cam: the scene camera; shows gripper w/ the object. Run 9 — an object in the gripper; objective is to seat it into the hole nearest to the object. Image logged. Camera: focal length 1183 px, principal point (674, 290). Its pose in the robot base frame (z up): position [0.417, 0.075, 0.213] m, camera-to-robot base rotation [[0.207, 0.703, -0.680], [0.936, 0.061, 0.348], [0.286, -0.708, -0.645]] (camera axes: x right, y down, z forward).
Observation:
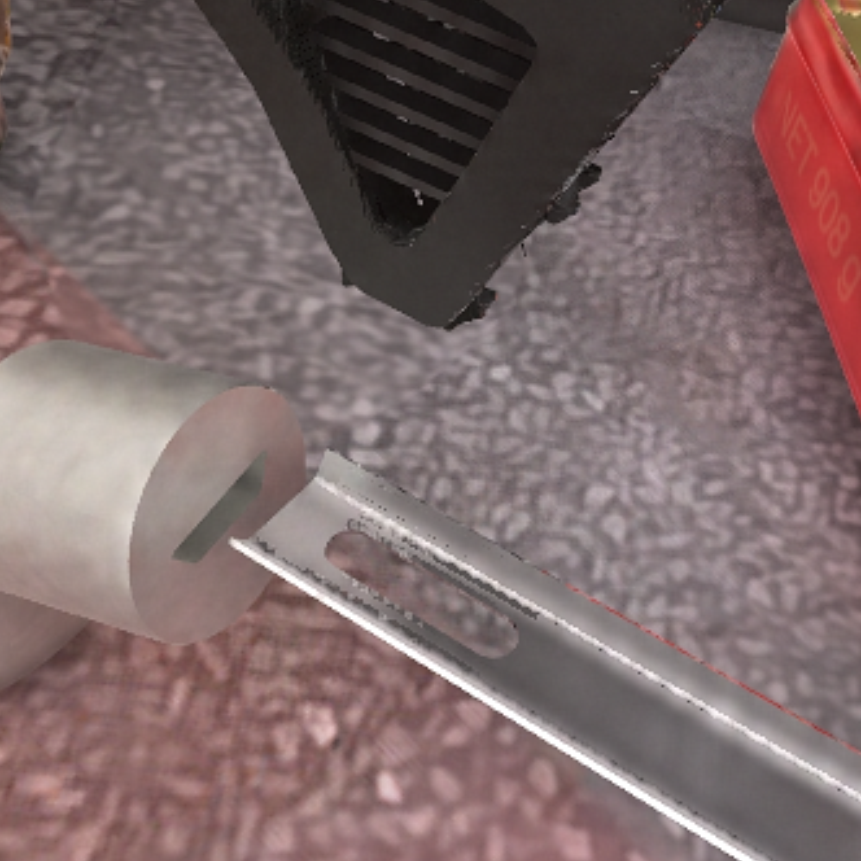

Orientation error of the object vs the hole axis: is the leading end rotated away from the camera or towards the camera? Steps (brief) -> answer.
If it were straight, the object would be seen about 57° from end-on
It's seen about 63° from end-on
Its tail end leans 63 - 57 = 6° away from the camera, so its leading end points towards the camera
Answer: towards
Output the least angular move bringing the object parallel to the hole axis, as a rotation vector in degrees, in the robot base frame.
[9, -9, 8]
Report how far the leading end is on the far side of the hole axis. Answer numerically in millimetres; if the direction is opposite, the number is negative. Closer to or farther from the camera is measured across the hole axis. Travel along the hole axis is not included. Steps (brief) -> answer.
Leading end at (282, 501), hole at (225, 512)
Gap along the axis ≈ 6.9 mm
Pushed straight in, it lands at (244, 491)
Its miss has a component of 10.0 px away from the camera
Scale that way ≈ 3.92 px/mm
Offset = 10.0 / 3.92 = 2.6 mm
Answer: 2.6
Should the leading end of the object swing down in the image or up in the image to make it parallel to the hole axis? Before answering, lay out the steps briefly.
Leading end at (282, 501)
50 mm back along its center line: (560, 668)
If it were straight, that would be at (585, 582)
The difference has a component of 89.8 px down in the image
At about 7.49 px/mm, that's 89.8 / 7.49 = 12.0 mm
Its tail end leans asin(12.0 / 50) = 14° that way, so its leading end points up in the image
Answer: down
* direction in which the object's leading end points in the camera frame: [-0.87, -0.42, 0.27]
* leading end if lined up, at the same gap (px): (264, 523)
